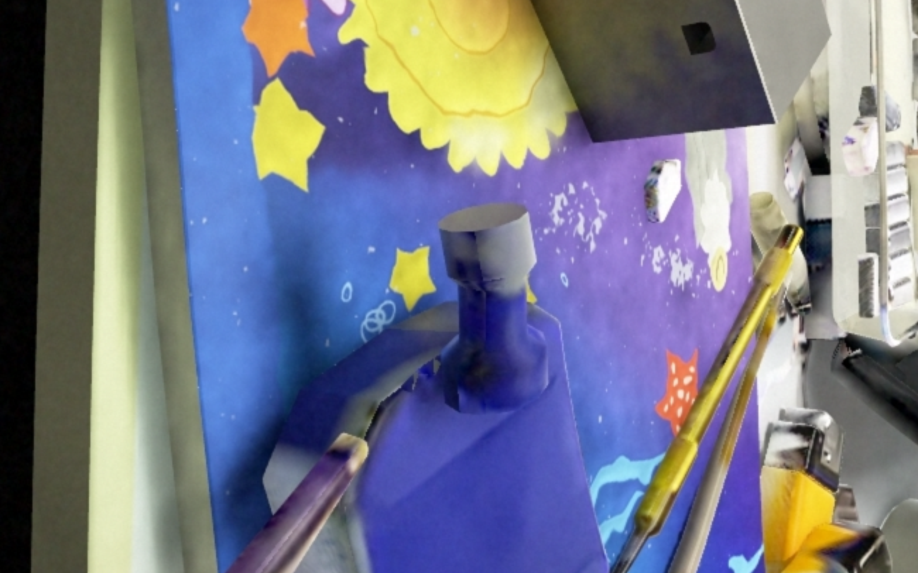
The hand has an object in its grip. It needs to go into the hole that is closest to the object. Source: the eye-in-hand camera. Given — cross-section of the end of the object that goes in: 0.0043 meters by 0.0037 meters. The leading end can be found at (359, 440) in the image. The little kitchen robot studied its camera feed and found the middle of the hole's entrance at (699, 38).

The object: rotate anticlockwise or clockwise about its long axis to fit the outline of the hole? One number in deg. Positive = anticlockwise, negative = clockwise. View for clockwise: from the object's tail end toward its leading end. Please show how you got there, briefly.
Across its leading end, its midline runs from (347, 436) to (371, 444)
Matched to the hole, that would run from (349, 438) to (369, 441)
So it's rolled about 16° clockwise
Answer: 16
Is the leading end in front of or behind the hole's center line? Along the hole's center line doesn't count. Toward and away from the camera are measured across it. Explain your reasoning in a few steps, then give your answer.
Leading end at (359, 440), hole at (699, 38)
Gap along the axis ≈ 87.9 mm
Pushed straight in, it lands at (667, 46)
Its miss has a component of 25.7 px away from the viewer
Scale that way ≈ 5.22 px/mm
Offset = 25.7 / 5.22 = 4.9 mm
Answer: behind
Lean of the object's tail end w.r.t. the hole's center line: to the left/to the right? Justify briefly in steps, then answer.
Leading end at (359, 440)
10 mm back along its center line: (309, 510)
If it were straight, that would be at (305, 509)
The difference has a component of 3.7 px to the right
At about 9.33 px/mm, that's 3.7 / 9.33 = 0.4 mm
Its tail end leans asin(0.4 / 10) = 2° that way, so its leading end points to the left
Answer: right
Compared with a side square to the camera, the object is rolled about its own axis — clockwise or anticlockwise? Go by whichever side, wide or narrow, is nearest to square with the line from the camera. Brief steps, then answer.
Across its leading end, its midline runs from (347, 436) to (371, 444)
Square to the camera, that would run from (347, 431) to (371, 449)
So it's rolled about 36° anticlockwise
Answer: anticlockwise
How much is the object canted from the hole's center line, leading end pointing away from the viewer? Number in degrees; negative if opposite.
2
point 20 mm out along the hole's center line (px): (648, 105)
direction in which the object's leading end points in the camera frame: [0.51, -0.64, 0.57]
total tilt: 3°
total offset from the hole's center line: 6.0 mm
